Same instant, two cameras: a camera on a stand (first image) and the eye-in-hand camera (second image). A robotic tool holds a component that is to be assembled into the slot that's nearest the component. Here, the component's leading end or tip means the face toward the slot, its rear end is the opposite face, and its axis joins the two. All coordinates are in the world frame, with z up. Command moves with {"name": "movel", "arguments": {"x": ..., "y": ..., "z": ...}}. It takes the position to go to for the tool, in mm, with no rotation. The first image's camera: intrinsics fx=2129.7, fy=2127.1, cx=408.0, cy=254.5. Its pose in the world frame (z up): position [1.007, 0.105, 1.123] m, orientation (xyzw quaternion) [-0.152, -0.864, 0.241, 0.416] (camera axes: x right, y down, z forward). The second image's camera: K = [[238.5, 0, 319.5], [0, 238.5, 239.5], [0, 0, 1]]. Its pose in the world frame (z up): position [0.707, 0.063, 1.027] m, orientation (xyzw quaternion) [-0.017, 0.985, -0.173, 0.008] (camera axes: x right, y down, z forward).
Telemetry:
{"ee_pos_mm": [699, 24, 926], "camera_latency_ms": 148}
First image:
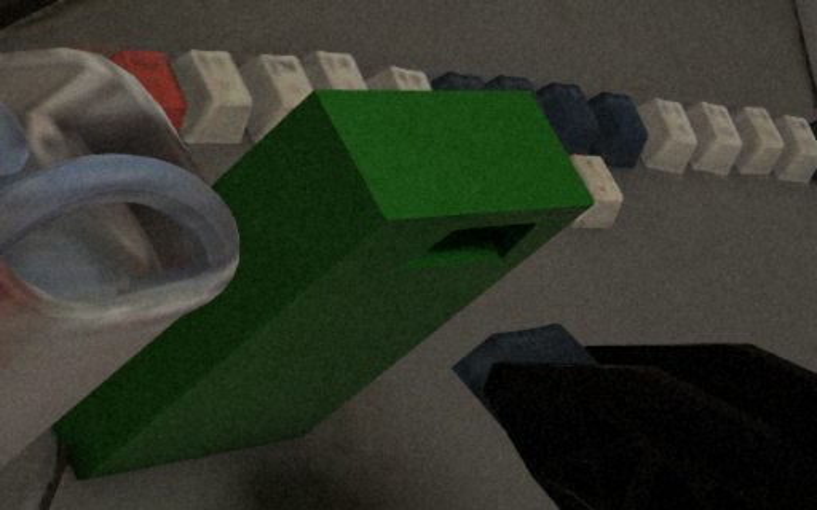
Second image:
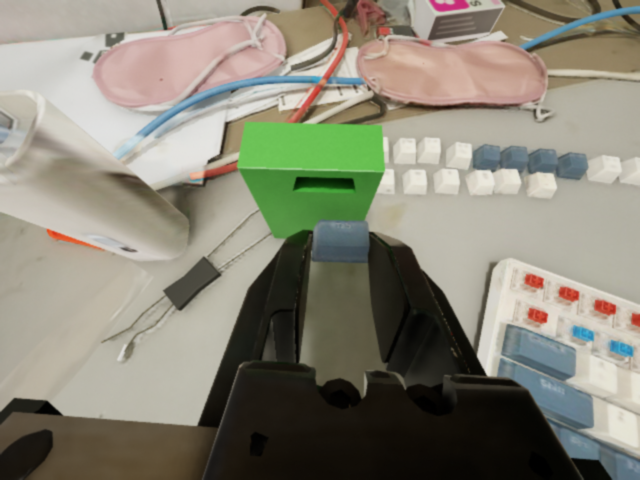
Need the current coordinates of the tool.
[699, 24, 926]
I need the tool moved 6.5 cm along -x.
{"name": "movel", "arguments": {"x": 634, "y": 24, "z": 926}}
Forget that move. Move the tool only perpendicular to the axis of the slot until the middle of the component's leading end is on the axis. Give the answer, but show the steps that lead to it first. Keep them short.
Now at [699, 24, 926]
Move by [9, 0, 9]
x: 699 + 9 = 708
y: 24 + 0 = 24
z: 926 + 9 = 935
Answer: {"name": "movel", "arguments": {"x": 708, "y": 24, "z": 935}}
